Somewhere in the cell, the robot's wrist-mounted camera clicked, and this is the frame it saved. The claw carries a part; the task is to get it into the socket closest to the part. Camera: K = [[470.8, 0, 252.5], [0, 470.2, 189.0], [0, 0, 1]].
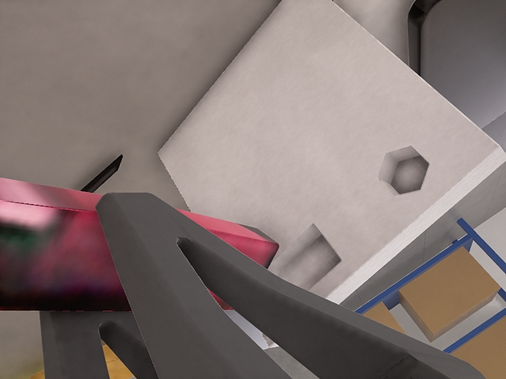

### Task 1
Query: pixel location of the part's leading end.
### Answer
(253, 268)

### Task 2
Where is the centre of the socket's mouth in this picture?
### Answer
(296, 269)

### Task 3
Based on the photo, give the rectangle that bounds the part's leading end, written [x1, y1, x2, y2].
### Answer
[225, 228, 282, 310]

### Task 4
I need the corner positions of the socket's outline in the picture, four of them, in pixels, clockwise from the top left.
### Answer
(256, 277), (313, 222), (342, 260), (279, 316)

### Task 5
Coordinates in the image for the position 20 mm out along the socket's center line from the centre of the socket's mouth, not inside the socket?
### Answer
(261, 266)

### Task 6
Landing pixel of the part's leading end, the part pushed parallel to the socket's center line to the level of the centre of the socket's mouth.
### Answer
(285, 270)

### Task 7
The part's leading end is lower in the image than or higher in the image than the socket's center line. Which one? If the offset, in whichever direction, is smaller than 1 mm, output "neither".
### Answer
neither

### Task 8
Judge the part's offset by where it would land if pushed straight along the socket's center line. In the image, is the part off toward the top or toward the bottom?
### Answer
Bottom

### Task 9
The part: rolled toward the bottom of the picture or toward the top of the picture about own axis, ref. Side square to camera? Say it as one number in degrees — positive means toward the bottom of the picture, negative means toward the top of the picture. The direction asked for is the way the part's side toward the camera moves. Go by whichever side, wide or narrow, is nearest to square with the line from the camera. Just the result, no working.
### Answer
29

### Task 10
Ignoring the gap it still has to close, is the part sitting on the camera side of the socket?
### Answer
No

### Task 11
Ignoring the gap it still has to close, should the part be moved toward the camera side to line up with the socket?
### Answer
Yes

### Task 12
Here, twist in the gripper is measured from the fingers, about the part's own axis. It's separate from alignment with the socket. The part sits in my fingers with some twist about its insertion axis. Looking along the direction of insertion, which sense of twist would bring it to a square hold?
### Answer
Clockwise

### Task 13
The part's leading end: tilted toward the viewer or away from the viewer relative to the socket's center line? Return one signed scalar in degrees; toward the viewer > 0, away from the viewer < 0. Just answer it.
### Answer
0

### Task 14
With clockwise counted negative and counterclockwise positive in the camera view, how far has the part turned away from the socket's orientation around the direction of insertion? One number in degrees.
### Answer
+19°

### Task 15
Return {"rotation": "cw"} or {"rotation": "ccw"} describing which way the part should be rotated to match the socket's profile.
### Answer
{"rotation": "cw"}
